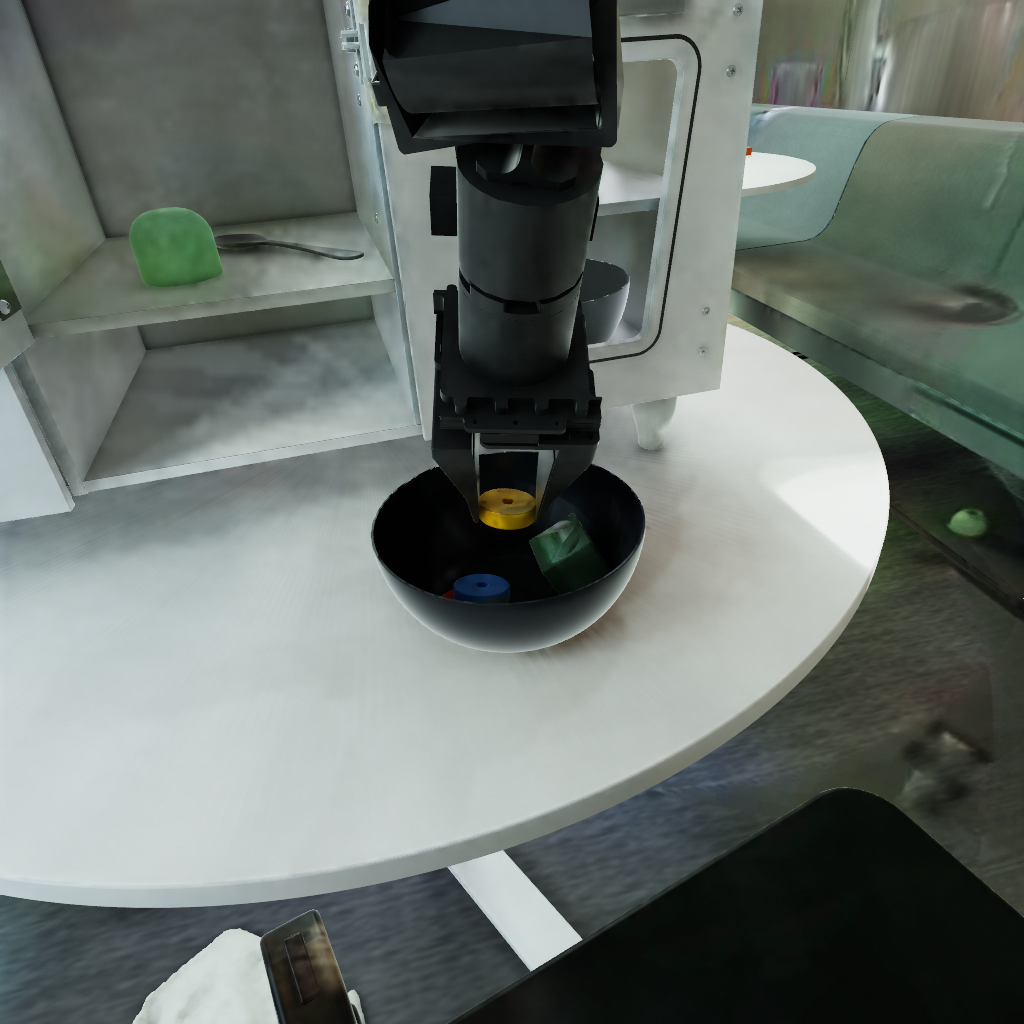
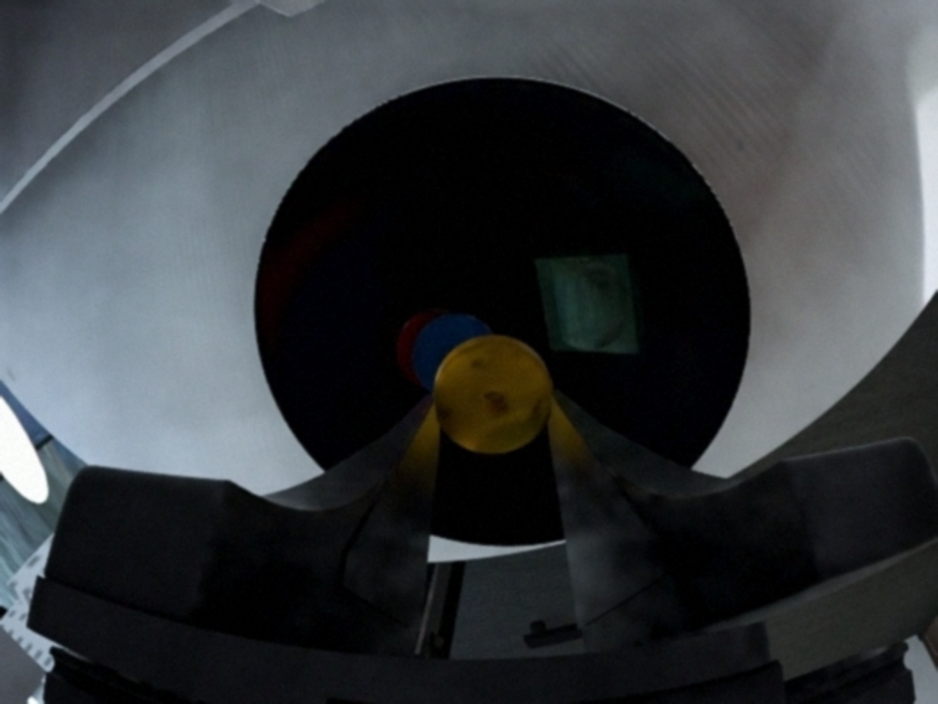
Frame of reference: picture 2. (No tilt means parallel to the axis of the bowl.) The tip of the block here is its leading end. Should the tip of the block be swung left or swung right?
It should be swung right.
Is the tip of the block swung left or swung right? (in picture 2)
It's swung left.
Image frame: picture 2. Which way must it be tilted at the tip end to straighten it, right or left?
right
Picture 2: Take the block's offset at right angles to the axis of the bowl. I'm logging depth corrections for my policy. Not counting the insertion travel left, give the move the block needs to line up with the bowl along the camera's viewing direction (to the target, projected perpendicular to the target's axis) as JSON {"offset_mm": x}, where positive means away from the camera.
{"offset_mm": -8.3}
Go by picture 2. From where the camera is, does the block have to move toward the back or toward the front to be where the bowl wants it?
front
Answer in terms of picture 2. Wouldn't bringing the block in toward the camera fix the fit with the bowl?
Yes
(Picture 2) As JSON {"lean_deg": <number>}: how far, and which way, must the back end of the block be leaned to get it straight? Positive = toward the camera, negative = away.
{"lean_deg": -5}
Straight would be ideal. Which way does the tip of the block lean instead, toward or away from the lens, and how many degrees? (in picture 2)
Away from the lens, 5°
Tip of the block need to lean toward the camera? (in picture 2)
Yes
